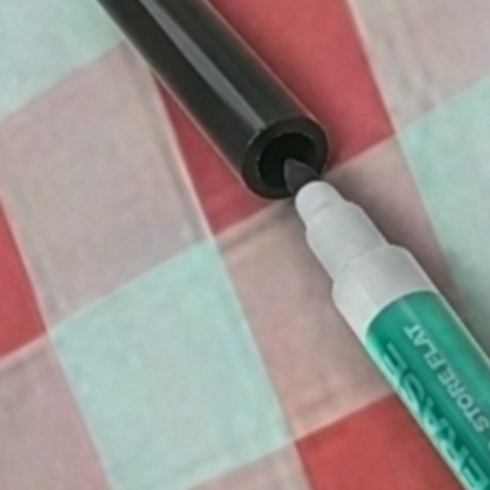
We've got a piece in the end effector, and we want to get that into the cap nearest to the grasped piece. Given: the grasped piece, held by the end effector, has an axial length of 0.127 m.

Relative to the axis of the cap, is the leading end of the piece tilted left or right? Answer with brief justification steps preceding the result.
Leading end at (288, 162)
50 mm back along its center line: (453, 390)
If it were straight, that would be at (478, 383)
The difference has a component of 23.2 px left
At about 6.21 px/mm, that's 23.2 / 6.21 = 3.7 mm
Its back end leans asin(3.7 / 50) = 4° that way, so its leading end points right
=> right

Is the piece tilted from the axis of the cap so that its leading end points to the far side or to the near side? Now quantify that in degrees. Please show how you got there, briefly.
Leading end at (288, 162)
50 mm back along its center line: (453, 390)
If it were straight, that would be at (478, 383)
The difference has a component of 8.8 px to the near side
At about 2.56 px/mm, that's 8.8 / 2.56 = 3.4 mm
Its back end leans asin(3.4 / 50) = 4° that way, so its leading end points to the far side
=> 4° to the far side

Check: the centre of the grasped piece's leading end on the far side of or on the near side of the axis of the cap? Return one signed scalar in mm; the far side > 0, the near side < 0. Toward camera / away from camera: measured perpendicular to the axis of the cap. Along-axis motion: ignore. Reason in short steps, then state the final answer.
Leading end at (288, 162), cap at (287, 161)
Gap along the axis ≈ 1.7 mm
Pushed straight in, it lands at (282, 155)
Its miss has a component of 8.1 px to the near side
Scale that way ≈ 4.58 px/mm
Offset = 8.1 / 4.58 = 1.8 mm
=> -1.8
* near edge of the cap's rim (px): (270, 141)
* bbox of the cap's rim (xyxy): [257, 132, 316, 188]
